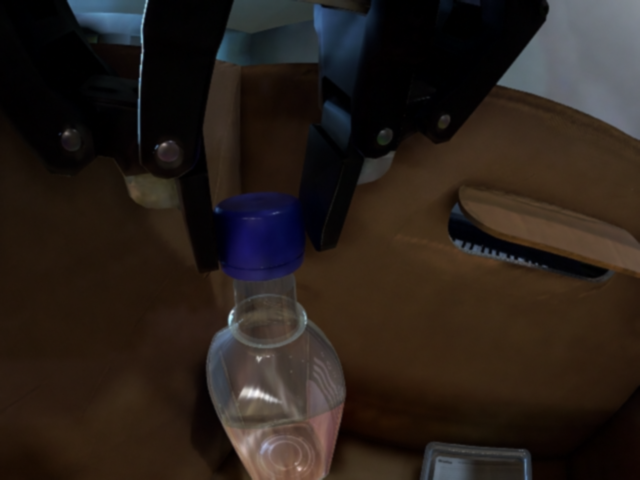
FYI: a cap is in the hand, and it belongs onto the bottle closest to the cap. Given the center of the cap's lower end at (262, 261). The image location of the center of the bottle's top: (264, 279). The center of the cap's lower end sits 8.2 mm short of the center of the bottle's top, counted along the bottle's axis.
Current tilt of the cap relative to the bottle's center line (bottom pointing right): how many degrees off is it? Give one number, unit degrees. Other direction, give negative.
2
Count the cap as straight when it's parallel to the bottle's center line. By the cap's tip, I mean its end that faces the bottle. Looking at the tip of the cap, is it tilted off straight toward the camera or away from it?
Toward
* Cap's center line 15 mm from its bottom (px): (258, 220)
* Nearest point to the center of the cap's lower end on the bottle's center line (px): (262, 260)
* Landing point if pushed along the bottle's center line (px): (263, 280)
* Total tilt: 4 degrees
